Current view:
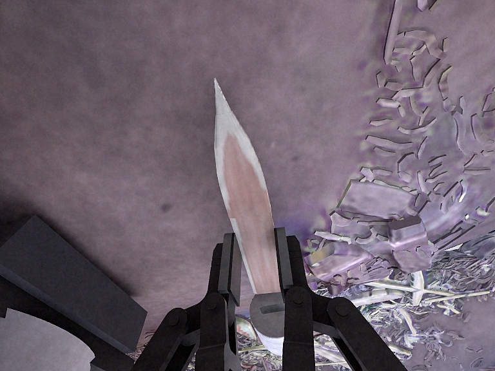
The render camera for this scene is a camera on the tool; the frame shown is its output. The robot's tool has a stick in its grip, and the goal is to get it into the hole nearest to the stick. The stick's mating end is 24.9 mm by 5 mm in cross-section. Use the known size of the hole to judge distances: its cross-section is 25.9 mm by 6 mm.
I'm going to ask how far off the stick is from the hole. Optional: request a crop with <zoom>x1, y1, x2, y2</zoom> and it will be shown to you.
<zoom>190, 180, 350, 340</zoom>
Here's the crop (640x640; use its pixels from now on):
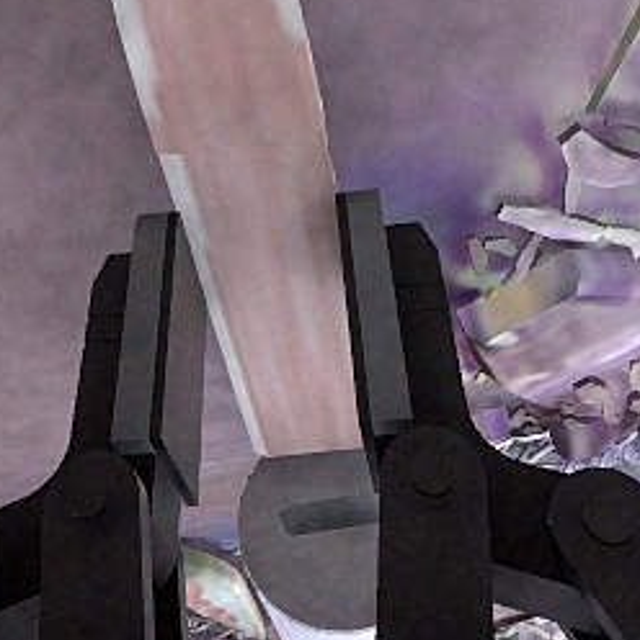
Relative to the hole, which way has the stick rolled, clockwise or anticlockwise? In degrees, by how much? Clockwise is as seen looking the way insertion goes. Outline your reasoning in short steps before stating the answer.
Across its leading end, its midline runs from [254, 446] to [386, 433]
Matched to the hole, that would run from [254, 448] to [385, 430]
So it's rolled about 2° clockwise
Answer: clockwise, 2°
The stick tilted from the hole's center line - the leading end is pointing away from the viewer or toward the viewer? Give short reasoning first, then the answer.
If it were straight, the stick would be seen about 32° from end-on
It's seen about 35° from end-on
Its rear end leans 35 - 32 = 3° away from the viewer, so its leading end points toward the viewer
Answer: toward
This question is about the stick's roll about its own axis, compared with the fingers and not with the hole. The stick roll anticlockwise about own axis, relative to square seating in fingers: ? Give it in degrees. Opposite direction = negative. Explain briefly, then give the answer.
Across its leading end, its midline runs from [254, 446] to [386, 433]
Square in the fingers, that would run from [254, 445] to [386, 434]
So it's rolled about 1° anticlockwise
Answer: 1
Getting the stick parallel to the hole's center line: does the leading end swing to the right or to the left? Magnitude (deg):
right, 4°
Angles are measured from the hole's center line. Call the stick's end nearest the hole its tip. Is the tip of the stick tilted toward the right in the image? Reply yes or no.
no
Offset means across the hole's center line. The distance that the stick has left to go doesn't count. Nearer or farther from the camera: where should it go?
nearer
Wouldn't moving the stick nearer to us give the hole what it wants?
Yes
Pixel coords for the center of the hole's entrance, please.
[342, 512]
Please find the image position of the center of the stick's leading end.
[319, 439]
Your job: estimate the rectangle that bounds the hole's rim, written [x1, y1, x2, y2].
[278, 489, 409, 535]
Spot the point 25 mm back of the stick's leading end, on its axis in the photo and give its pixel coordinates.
[297, 353]
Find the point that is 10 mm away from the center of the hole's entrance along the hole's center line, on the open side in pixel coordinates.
[333, 486]
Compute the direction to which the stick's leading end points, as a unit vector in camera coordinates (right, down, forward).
[0.20, 0.83, 0.52]
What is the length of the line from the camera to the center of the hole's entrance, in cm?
21.1 cm
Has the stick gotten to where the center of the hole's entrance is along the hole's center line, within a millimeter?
no
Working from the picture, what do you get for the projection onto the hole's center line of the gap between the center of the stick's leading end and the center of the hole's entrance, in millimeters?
18.8 mm
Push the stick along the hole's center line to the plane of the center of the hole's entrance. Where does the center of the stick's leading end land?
[338, 490]
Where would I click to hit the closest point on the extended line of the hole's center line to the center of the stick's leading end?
[323, 461]
